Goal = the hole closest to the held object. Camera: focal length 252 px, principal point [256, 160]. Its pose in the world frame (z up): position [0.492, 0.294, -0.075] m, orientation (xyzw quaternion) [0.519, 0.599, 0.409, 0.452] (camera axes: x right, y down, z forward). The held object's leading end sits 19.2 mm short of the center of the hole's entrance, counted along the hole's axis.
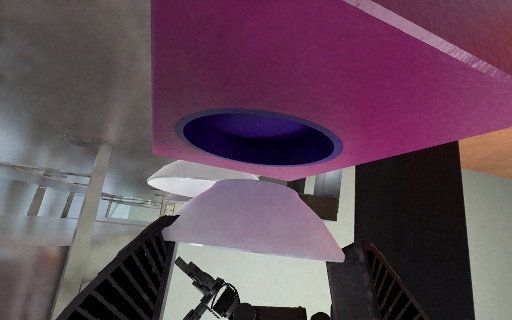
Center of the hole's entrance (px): [257, 146]
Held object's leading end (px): [255, 191]
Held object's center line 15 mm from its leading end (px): [251, 227]
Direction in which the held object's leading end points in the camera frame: [0.11, -0.93, 0.35]
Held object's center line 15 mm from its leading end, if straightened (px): [251, 227]
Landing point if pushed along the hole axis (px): [260, 148]

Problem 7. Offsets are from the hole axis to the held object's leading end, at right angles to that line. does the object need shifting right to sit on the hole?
no

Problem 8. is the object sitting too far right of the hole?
yes

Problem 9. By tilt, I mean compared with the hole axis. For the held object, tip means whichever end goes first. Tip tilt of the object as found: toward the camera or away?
As found, the tip is tilted 5.7° away from the camera.

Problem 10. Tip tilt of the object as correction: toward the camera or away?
As correction, the tip should be tilted 5.7° toward the camera.

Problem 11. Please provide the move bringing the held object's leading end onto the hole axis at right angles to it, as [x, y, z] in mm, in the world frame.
[-2.9, -1.4, 0.0]

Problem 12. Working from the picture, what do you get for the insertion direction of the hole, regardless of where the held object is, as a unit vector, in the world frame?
[0.00, 0.00, -1.00]

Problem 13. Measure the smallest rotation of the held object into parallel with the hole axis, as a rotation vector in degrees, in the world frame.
[0, 6, 0]

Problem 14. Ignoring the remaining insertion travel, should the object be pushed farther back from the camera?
No.

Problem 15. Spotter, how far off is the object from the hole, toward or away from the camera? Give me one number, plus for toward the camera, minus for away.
-2.9 mm

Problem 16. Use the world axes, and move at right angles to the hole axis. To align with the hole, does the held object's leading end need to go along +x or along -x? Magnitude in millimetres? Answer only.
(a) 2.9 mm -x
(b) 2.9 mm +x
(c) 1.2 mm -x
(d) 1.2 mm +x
a
